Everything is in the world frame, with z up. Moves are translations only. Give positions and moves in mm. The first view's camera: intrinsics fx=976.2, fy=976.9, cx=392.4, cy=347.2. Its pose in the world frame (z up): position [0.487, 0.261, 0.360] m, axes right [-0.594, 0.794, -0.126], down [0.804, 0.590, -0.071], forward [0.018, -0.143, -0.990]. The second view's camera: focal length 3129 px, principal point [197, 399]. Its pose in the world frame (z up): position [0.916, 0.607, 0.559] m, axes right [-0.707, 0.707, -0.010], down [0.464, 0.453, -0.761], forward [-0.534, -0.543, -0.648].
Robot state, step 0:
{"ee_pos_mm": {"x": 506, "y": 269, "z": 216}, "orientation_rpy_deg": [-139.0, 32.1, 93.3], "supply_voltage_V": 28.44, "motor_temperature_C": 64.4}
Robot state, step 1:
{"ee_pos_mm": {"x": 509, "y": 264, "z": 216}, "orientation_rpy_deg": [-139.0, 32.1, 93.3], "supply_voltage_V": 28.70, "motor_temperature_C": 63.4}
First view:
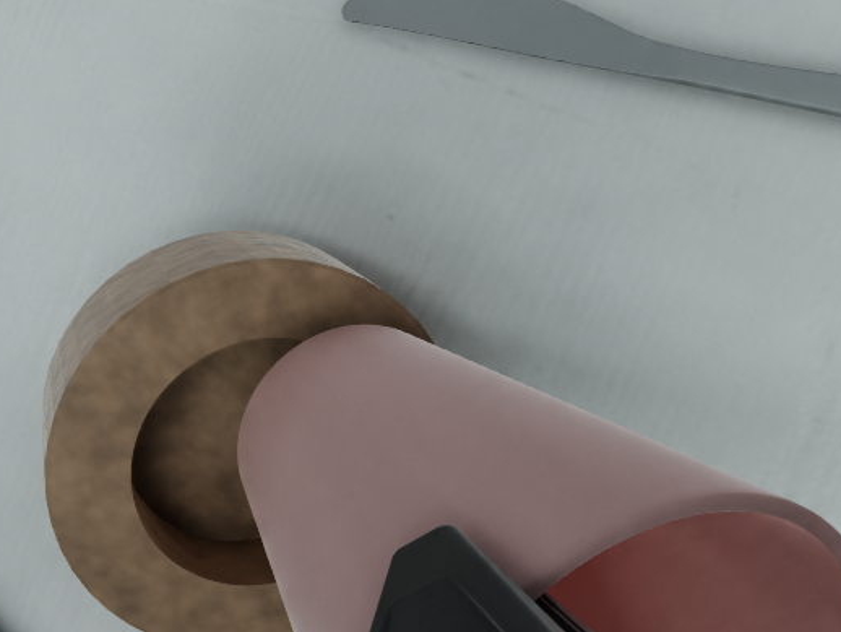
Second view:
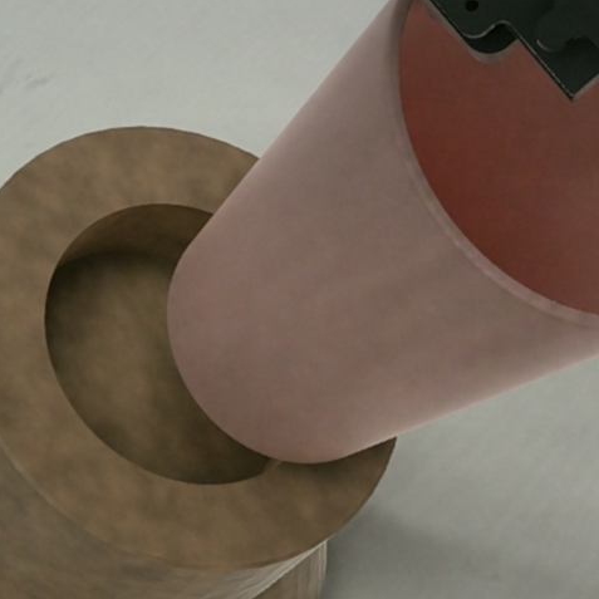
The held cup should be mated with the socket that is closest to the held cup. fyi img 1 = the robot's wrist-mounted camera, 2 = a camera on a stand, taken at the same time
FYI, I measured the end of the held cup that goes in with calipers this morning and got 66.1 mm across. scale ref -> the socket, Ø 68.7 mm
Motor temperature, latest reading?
63.4 C
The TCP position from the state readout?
{"x": 509, "y": 264, "z": 216}
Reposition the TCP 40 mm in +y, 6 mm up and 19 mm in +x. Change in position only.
{"x": 19, "y": 40, "z": 6}
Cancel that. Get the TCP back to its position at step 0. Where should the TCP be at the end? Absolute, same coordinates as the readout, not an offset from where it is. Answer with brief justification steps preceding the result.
Now at {"x": 509, "y": 264, "z": 216}
Move by {"x": -3, "y": 5, "z": 0}
x: 509 - 3 = 506
y: 264 + 5 = 269
z: 216 + 0 = 216
=> {"x": 506, "y": 269, "z": 216}
